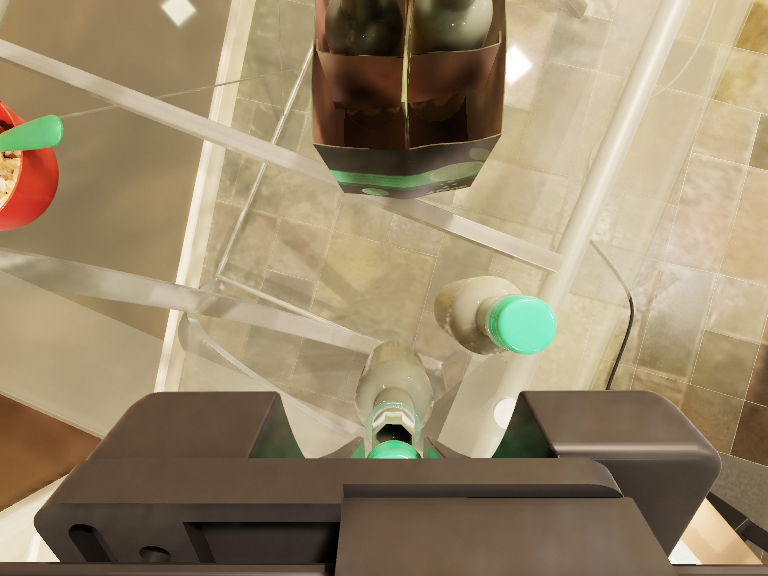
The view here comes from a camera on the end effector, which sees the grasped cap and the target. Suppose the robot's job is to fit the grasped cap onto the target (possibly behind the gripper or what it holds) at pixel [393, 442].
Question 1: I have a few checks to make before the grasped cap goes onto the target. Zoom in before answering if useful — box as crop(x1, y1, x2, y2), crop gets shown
crop(320, 390, 450, 520)
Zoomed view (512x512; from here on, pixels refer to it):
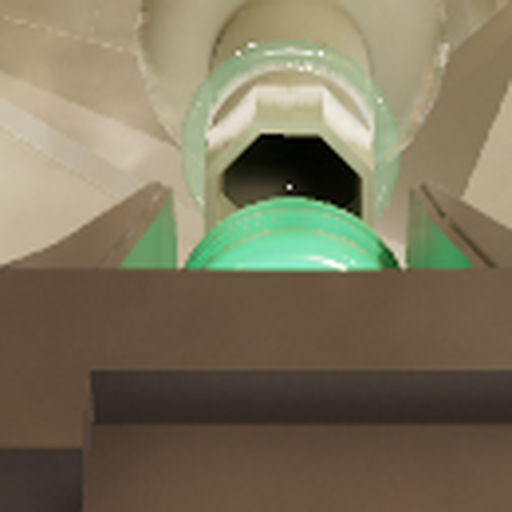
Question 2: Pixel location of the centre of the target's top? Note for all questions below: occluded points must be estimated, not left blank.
x=288, y=206
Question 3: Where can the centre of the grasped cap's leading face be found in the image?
x=292, y=328
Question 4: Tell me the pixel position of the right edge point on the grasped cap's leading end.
x=417, y=331
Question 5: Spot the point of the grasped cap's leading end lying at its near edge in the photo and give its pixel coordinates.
x=293, y=197
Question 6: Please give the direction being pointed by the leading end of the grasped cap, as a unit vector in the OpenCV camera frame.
[0.01, 0.18, 0.98]
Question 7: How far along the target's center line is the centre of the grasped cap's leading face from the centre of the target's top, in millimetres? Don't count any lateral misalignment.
10.9 mm
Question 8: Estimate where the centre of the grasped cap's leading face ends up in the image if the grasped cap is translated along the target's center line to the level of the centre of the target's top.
x=292, y=281
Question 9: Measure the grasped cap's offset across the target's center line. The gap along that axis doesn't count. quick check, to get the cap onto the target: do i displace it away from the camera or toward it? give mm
toward the camera, 8.2 mm
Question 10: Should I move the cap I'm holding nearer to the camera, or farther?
I should move it nearer.
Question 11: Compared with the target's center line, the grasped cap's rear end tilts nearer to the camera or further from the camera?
nearer
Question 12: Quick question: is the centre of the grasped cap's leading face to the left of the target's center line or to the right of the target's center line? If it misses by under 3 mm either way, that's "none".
none
